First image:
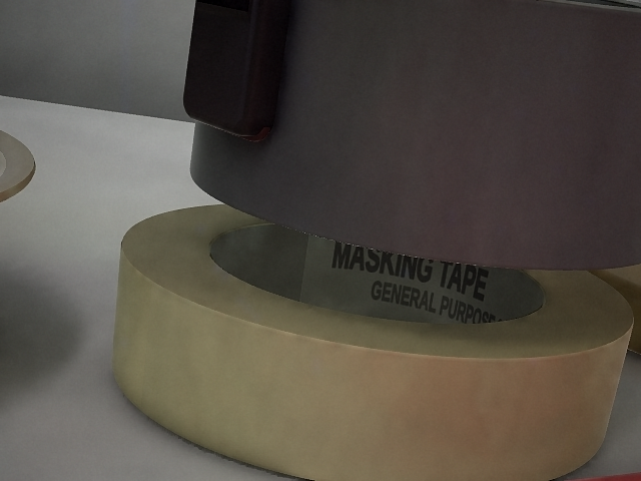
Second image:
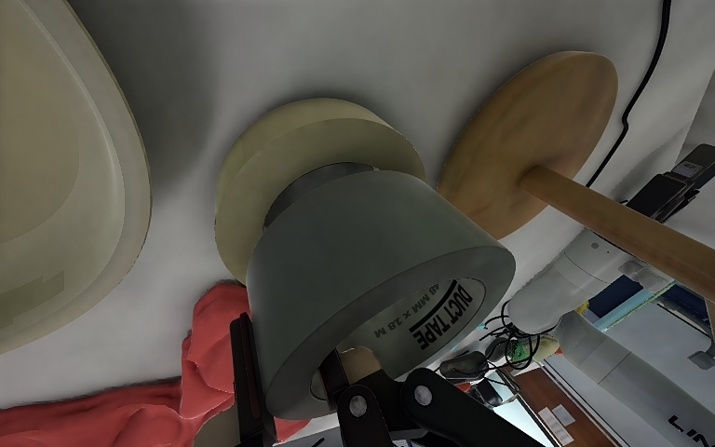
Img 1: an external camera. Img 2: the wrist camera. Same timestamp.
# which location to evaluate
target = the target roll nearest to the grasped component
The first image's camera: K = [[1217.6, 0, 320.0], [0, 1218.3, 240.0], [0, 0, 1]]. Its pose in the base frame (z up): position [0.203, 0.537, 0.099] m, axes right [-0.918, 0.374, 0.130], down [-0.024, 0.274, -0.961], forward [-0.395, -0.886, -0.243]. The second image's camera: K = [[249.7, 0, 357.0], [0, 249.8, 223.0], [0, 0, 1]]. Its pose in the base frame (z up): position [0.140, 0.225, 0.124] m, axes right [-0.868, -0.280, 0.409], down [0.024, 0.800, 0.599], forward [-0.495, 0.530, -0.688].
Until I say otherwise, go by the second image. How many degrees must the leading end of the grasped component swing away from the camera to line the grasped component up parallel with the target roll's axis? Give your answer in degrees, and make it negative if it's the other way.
0

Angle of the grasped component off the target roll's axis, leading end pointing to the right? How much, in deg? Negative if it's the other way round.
0

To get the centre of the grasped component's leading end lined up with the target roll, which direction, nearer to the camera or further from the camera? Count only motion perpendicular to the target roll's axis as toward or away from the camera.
nearer
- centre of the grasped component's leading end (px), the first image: (427,200)
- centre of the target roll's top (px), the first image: (377,265)
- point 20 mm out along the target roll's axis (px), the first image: (390,178)
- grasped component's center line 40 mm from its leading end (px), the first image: (457,14)
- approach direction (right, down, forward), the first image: [-0.13, 0.96, 0.24]
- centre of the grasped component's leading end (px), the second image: (355,261)
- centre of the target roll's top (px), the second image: (337,228)
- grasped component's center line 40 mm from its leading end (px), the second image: (395,330)
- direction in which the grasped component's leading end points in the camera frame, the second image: [-0.41, -0.60, 0.68]
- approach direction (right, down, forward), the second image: [-0.41, -0.60, 0.69]
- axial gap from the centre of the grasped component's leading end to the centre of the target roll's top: 17 mm
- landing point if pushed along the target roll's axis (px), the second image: (342,239)
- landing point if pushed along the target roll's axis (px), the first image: (415,276)
